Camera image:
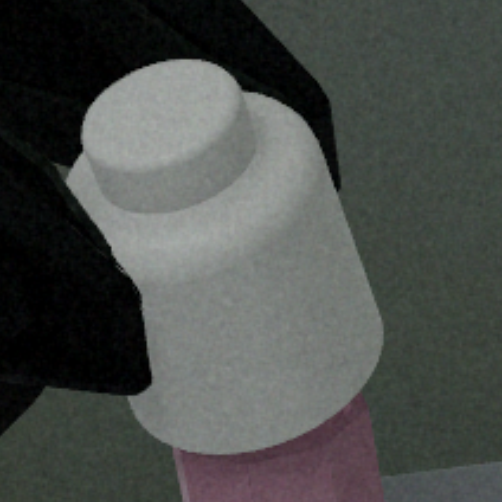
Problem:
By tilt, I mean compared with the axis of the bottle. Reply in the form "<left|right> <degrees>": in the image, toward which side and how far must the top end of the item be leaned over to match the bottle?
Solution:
right 8.1
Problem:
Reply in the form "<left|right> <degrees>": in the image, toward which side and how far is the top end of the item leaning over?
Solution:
left 8.1
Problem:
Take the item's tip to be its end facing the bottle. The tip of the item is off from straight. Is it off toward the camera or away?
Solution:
away
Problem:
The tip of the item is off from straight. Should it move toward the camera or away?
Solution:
toward
